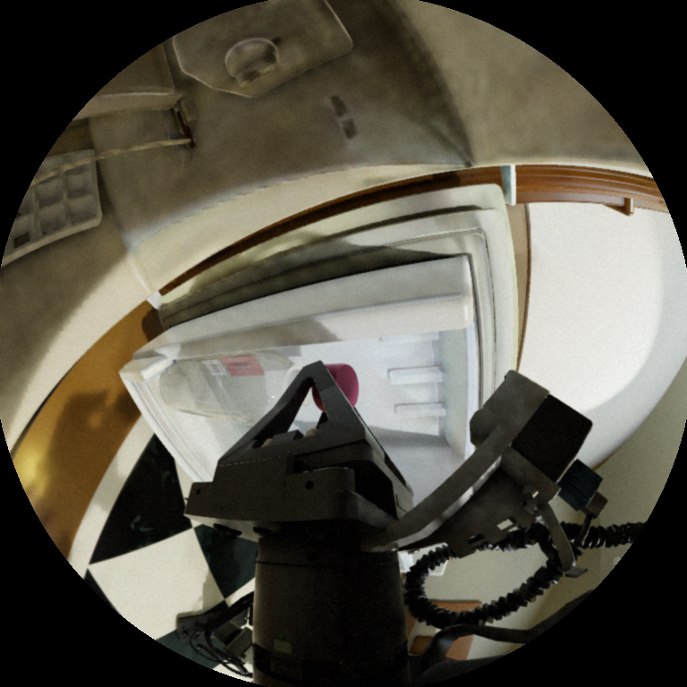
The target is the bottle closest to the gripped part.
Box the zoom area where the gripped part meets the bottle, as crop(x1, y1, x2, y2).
crop(280, 350, 380, 450)
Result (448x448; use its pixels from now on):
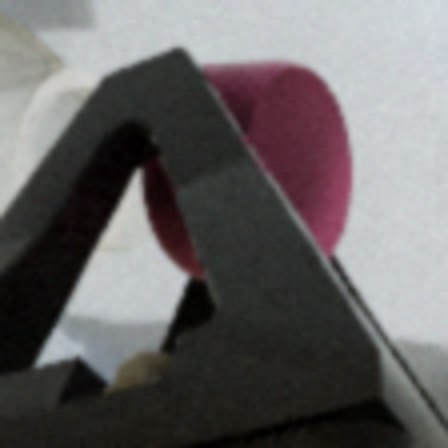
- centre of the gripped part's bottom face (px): (206, 172)
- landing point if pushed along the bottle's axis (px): (118, 173)
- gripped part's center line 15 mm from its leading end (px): (296, 170)
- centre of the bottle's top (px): (125, 170)
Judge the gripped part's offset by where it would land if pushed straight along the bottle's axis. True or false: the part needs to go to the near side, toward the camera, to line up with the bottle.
False
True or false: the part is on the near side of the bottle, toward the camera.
True
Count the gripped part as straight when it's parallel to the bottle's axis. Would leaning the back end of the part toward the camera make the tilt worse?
Yes
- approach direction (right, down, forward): [-0.90, 0.10, 0.41]
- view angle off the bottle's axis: 57°
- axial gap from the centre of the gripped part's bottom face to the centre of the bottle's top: 1.53 cm
